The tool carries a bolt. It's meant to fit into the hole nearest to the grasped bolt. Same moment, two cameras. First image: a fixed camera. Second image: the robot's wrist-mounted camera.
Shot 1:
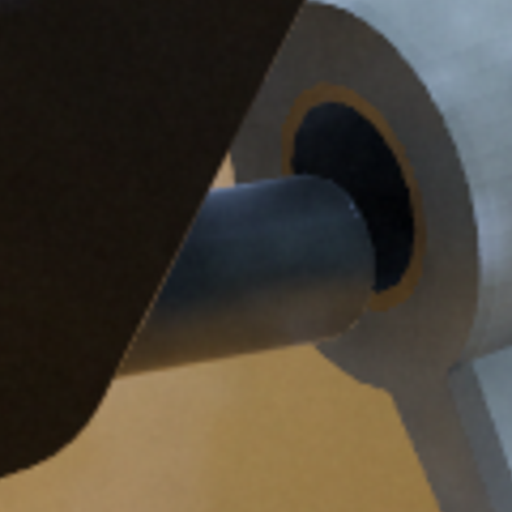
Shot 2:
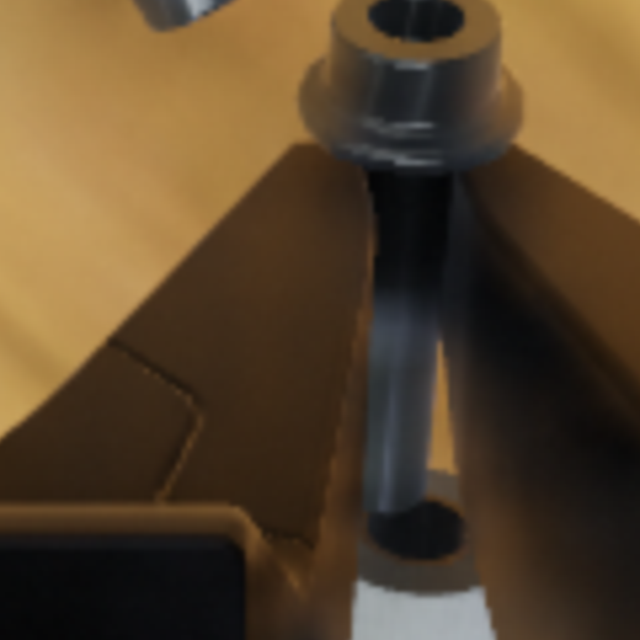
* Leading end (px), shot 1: x=326, y=255
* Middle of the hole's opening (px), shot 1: x=352, y=197
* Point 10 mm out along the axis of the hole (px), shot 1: x=122, y=278
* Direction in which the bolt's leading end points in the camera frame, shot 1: [0.77, -0.14, 0.63]
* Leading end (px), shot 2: x=383, y=486
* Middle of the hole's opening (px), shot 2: x=417, y=527
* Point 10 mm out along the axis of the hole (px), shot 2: x=428, y=402
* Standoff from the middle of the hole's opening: 3 mm
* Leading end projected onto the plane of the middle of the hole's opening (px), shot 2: x=381, y=523
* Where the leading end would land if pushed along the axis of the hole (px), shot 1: x=396, y=231
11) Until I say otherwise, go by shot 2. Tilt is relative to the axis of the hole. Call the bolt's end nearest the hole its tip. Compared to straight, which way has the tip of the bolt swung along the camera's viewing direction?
Away from the camera
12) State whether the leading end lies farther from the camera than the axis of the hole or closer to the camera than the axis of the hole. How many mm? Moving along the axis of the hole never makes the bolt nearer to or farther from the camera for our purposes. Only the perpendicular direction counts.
0 mm
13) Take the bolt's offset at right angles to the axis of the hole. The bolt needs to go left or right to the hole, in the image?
Right
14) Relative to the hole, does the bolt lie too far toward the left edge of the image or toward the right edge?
It lies too far toward the left edge.
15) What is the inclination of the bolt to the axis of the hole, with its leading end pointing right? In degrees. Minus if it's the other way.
0
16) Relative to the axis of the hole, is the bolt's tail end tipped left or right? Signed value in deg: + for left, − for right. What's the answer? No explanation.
0
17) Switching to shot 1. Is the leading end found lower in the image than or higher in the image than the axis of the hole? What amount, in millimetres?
2 mm lower
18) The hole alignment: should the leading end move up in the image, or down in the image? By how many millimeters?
2 mm up
